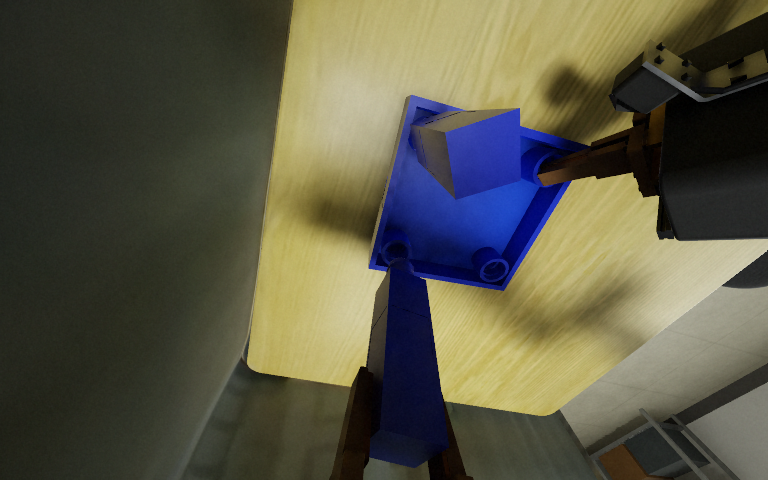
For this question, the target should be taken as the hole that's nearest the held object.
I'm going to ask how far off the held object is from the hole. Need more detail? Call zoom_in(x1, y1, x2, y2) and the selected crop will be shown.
zoom_in(300, 240, 460, 400)
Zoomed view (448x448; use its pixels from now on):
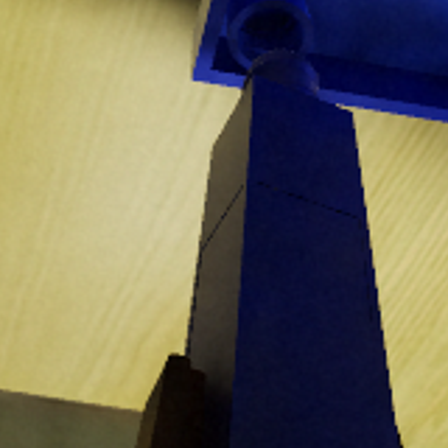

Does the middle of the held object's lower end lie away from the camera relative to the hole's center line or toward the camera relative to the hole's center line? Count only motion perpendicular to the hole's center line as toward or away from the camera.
toward

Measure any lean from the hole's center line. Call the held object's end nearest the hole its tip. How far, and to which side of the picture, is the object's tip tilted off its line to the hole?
7° to the right
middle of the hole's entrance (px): [270, 37]
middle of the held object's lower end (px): [280, 75]
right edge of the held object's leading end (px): [313, 71]
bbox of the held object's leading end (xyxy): [248, 48, 313, 100]
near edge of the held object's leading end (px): [276, 48]
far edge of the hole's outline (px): [275, 65]
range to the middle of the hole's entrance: 23.5 cm
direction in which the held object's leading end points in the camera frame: [0.06, -0.52, 0.85]
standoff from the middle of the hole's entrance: 3.48 cm
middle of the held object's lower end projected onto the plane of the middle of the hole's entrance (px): [270, 18]
